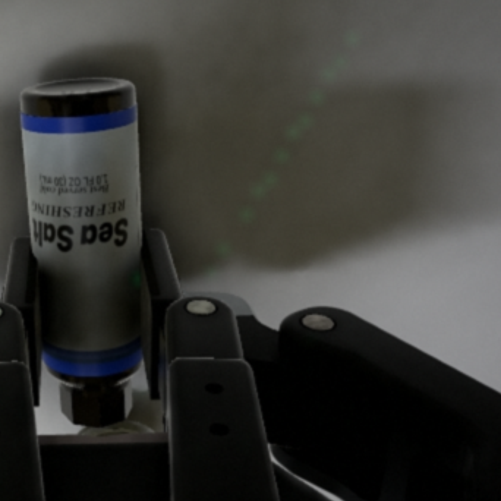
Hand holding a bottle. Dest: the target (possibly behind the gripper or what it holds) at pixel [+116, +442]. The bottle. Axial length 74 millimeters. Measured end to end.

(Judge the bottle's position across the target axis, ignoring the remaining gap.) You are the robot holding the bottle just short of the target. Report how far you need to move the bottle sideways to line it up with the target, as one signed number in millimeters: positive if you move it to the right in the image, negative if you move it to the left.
+4.1 mm

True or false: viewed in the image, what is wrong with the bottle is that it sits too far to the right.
False

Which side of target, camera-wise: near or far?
Far.
